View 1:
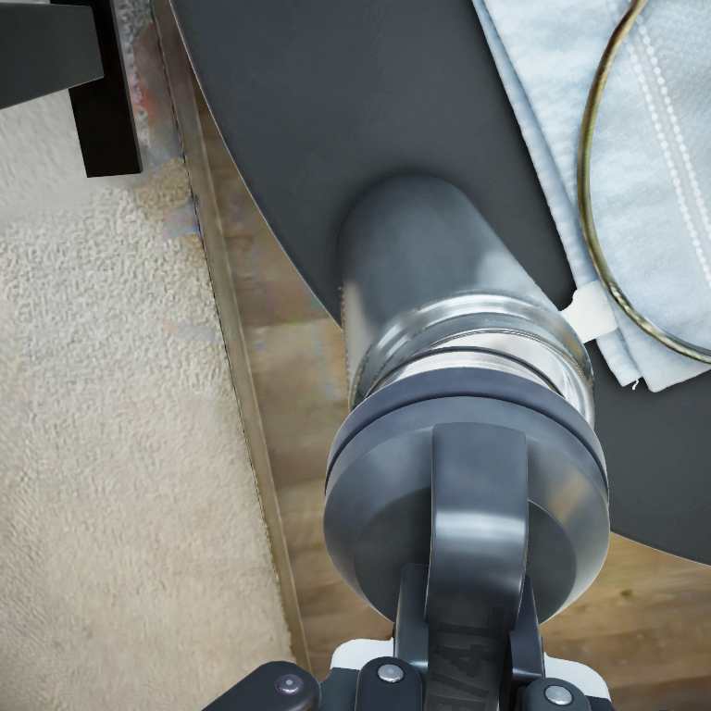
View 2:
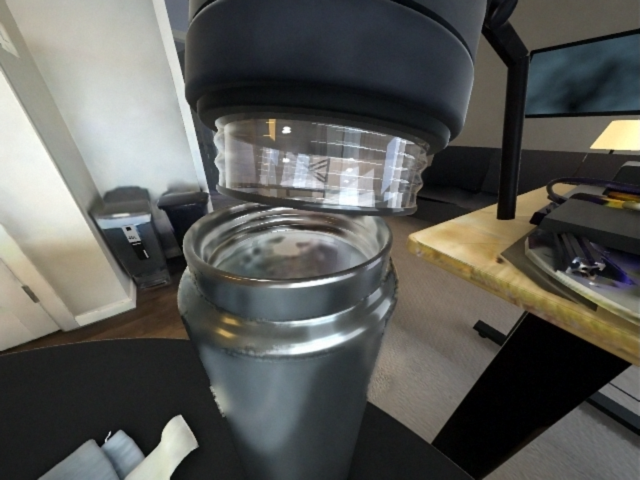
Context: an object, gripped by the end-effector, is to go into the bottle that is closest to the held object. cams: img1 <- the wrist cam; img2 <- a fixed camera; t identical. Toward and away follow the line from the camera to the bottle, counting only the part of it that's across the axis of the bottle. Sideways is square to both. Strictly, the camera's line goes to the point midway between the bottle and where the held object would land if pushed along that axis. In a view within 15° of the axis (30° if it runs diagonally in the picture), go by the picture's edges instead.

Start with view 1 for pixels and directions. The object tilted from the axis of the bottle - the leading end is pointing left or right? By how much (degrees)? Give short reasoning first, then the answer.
Leading end at (463, 436)
50 mm back along its center line: (463, 552)
If it were straight, that would be at (498, 534)
The difference has a component of 39.2 px left
At about 3.91 px/mm, that's 39.2 / 3.91 = 10.0 mm
Its back end leans asin(10.0 / 50) = 12° that way, so its leading end points right
=> right, 12°

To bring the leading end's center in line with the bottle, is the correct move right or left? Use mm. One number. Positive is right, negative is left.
+6.2

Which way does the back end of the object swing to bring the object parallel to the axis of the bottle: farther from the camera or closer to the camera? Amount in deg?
closer, 3°

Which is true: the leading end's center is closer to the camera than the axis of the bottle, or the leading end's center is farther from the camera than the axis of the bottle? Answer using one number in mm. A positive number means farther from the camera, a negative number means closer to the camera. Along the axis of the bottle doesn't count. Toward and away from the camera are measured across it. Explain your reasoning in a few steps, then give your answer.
View 1: leading end at (463, 436), bottle at (482, 432)
View 2: leading end at (318, 198), bottle at (294, 221)
Let g be the gap along the axis, d the offset away from view 1's camera, and s the offset to the right in view 1
s ≈ -6.2 mm
In view 1 it looks -1.0 mm out along the axis: 0.53 g + 0.85 d + 0.02 s = -1.0
In view 2 it looks 8.5 mm out along the axis: 0.92 g + 0.27 d - 0.27 s = 8.5
Solving: g = 9.5 mm, d = -6.9 mm
=> -6.9
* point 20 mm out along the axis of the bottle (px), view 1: (495, 465)
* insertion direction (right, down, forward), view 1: [-0.05, -0.40, 0.91]
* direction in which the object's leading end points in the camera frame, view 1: [0.12, -0.51, 0.85]
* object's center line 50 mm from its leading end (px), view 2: (337, 30)
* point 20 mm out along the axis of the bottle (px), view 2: (292, 167)
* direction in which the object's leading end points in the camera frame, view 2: [-0.11, 0.95, 0.29]
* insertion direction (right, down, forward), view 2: [-0.03, 0.88, 0.47]
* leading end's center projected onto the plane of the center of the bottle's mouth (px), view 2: (317, 221)
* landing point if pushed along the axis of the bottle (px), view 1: (458, 422)
